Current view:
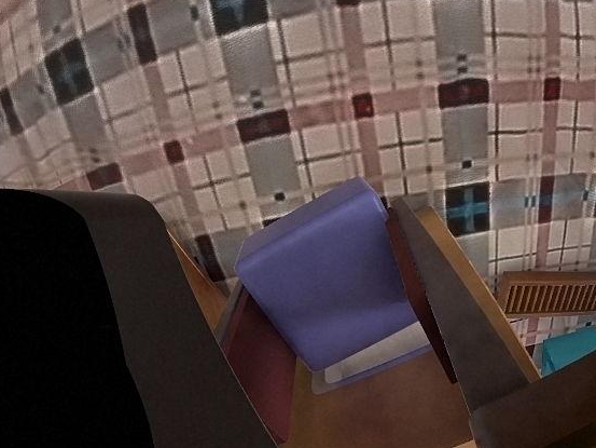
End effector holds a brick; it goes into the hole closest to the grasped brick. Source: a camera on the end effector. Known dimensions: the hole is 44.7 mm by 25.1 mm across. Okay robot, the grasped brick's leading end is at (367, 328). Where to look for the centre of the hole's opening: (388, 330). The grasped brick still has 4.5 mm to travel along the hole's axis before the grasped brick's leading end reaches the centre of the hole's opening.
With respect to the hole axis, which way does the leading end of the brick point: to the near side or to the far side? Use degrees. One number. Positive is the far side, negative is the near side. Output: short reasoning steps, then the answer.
Leading end at (367, 328)
30 mm back along its center line: (317, 247)
If it were straight, that would be at (317, 249)
The difference has a component of 1.4 px to the far side
At about 1.43 px/mm, that's 1.4 / 1.43 = 1.0 mm
Its back end leans asin(1.0 / 30) = 2° that way, so its leading end points to the near side
Answer: -2
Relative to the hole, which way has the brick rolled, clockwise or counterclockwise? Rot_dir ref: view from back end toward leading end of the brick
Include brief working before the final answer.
Across its leading end, its midline runs from (311, 357) to (424, 298)
Matched to the hole, that would run from (311, 351) to (427, 302)
So it's rolled about 7° counterclockwise
Answer: Counterclockwise
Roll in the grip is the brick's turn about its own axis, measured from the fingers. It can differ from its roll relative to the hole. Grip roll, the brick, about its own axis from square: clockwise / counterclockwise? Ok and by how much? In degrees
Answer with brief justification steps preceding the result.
Across its leading end, its midline runs from (311, 357) to (424, 298)
Square in the fingers, that would run from (311, 351) to (427, 302)
So it's rolled about 8° counterclockwise
Answer: 8° counterclockwise
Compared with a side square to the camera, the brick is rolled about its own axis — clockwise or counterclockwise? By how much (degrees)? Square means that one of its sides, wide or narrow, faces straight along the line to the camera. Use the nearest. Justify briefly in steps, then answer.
Across its leading end, its midline runs from (311, 357) to (424, 298)
Square to the camera, that would run from (312, 361) to (421, 294)
So it's rolled about 7° clockwise
Answer: 7° clockwise
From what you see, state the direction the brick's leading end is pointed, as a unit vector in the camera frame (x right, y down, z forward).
[0.44, 0.78, 0.45]
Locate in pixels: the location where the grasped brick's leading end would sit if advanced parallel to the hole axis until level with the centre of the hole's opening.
(373, 338)
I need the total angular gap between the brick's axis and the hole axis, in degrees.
2
